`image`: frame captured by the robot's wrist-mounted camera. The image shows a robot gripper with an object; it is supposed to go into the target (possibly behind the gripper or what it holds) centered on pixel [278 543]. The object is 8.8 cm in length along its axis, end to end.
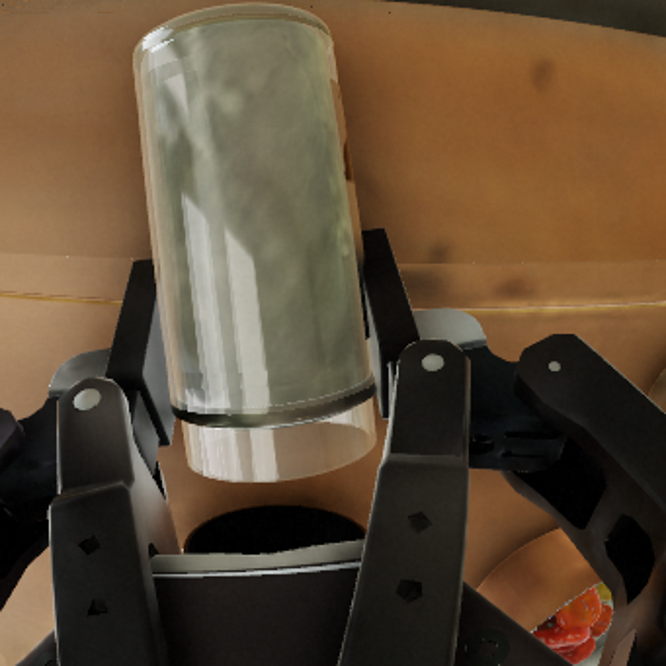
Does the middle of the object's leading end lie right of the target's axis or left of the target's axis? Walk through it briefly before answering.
Leading end at (281, 447), target at (278, 543)
Gap along the axis ≈ 27.8 mm
Pushed straight in, it lands at (282, 557)
Its miss has a component of 4.4 px right
Scale that way ≈ 4.37 px/mm
Offset = 4.4 / 4.37 = 1.0 mm
So: right

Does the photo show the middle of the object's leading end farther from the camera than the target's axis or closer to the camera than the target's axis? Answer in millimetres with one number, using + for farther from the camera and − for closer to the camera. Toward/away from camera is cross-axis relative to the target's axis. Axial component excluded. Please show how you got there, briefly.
Leading end at (281, 447), target at (278, 543)
Gap along the axis ≈ 27.8 mm
Pushed straight in, it lands at (282, 557)
Its miss has a component of 14.1 px closer to the camera
Scale that way ≈ 2.11 px/mm
Offset = 14.1 / 2.11 = 6.7 mm
So: -6.7

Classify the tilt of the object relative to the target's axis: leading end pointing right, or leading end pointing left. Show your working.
Leading end at (281, 447)
50 mm back along its center line: (252, 214)
If it were straight, that would be at (276, 211)
The difference has a component of 23.9 px left
At about 4.87 px/mm, that's 23.9 / 4.87 = 4.9 mm
Its tail end leans asin(4.9 / 50) = 6° that way, so its leading end points right
So: right

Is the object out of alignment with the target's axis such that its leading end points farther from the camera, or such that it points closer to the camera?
closer

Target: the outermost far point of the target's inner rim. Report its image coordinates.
(278, 505)

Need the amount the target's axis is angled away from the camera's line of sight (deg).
60 degrees

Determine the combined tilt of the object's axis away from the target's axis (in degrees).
6 degrees
